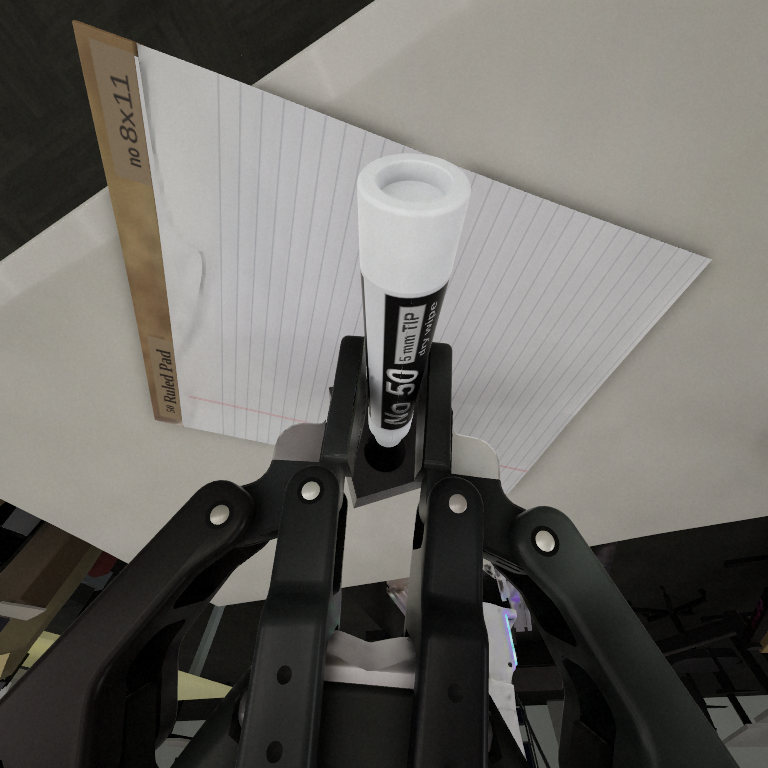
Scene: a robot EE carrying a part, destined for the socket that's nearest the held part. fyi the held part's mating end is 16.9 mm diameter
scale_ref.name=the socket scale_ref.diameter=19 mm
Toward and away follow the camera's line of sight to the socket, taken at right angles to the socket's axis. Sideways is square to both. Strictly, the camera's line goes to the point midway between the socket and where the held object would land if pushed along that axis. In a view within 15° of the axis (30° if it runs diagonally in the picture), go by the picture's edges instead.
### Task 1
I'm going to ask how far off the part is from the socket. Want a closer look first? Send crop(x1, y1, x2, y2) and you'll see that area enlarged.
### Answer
crop(320, 350, 480, 510)
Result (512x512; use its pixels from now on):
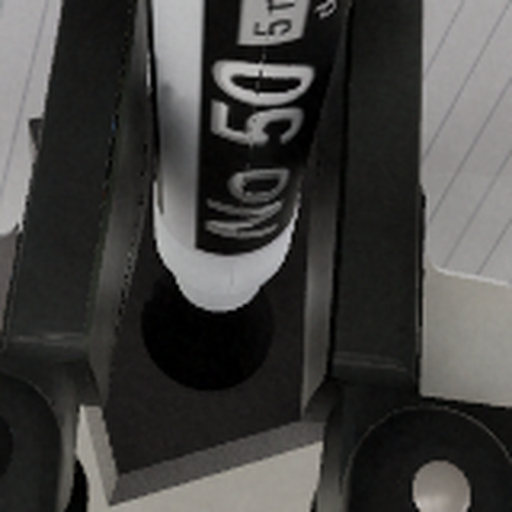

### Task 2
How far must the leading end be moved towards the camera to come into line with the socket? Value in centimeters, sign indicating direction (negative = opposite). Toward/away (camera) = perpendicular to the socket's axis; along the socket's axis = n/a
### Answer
0.45

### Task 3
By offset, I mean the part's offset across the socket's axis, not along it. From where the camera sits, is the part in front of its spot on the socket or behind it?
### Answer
behind

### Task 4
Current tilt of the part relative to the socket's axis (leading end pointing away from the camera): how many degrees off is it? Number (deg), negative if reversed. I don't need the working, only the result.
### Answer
-2

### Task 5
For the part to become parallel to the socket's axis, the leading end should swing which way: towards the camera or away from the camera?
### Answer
Away

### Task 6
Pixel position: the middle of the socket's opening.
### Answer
[208, 322]

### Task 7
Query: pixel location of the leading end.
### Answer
[218, 269]

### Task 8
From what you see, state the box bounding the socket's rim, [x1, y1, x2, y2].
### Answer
[141, 258, 273, 390]

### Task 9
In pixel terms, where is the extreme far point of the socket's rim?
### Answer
[233, 264]

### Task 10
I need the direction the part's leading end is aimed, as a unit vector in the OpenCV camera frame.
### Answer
[-0.03, 0.52, 0.86]

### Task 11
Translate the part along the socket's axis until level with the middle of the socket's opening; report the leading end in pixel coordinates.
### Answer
[210, 290]
